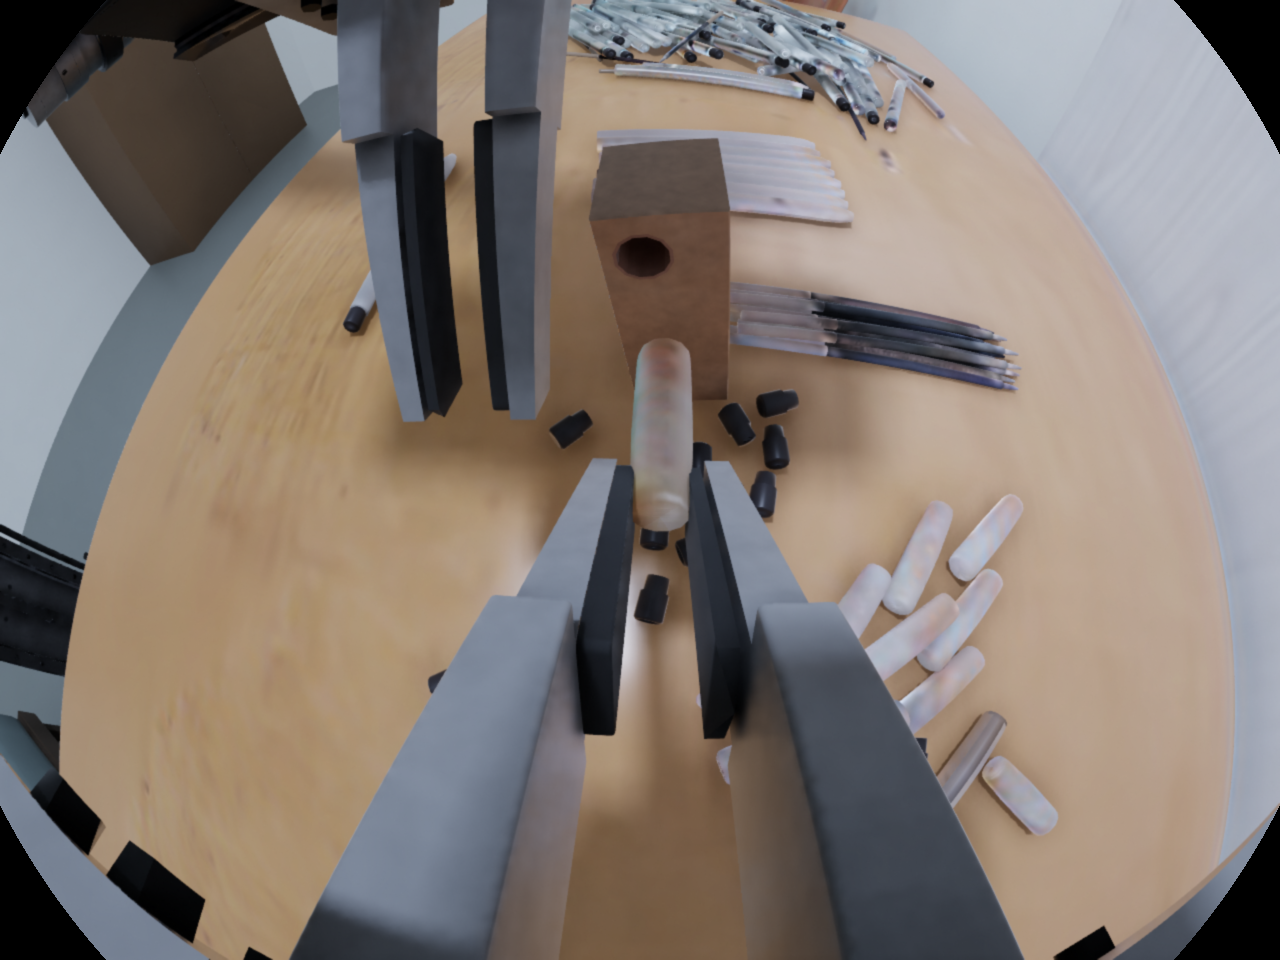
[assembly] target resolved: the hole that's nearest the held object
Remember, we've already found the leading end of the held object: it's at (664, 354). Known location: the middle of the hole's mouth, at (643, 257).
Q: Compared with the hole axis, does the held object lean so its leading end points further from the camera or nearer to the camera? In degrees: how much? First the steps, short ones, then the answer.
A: If it were straight, the held object would be seen about 52° from end-on
It's seen about 40° from end-on
Its rear end leans 52 - 40 = 12° nearer to the camera, so its leading end points further from the camera
Answer: 12° further
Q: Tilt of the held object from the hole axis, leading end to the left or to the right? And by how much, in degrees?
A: 1° right
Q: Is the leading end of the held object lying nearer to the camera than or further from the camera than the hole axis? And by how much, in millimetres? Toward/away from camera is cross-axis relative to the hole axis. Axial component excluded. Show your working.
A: Leading end at (664, 354), hole at (643, 257)
Gap along the axis ≈ 25.7 mm
Pushed straight in, it lands at (665, 269)
Its miss has a component of 11.4 px further from the camera
Scale that way ≈ 3.18 px/mm
Offset = 11.4 / 3.18 = 3.6 mm
Answer: 3.6 mm further
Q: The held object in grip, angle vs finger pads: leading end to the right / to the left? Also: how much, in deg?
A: 1° right
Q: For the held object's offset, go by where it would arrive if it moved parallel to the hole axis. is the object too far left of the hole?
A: no
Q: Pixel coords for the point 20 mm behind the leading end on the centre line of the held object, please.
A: (662, 428)
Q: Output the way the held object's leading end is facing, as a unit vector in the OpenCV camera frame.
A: [0.05, -0.81, 0.58]
